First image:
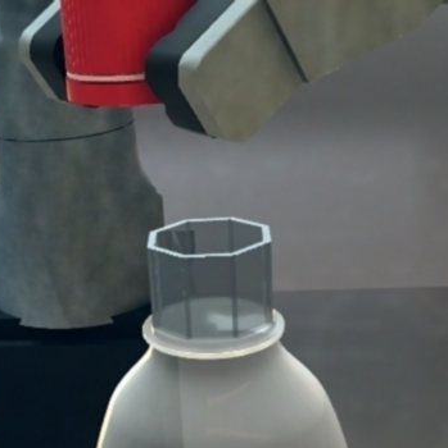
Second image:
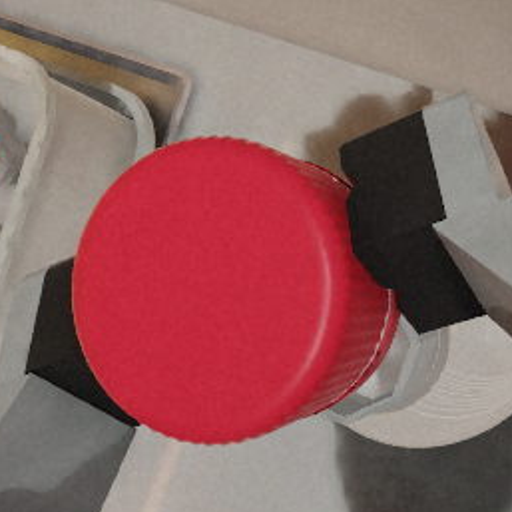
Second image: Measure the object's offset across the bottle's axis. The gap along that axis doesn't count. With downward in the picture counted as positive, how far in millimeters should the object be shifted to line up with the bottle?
+9 mm
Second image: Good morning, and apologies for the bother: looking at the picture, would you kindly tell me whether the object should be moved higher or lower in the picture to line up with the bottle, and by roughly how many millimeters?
Lower, by 9 mm
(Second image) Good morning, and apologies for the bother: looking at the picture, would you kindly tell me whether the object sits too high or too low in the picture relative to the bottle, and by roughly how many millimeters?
Too high, by 9 mm
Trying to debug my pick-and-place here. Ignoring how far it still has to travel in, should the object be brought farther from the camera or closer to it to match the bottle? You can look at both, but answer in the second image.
Farther
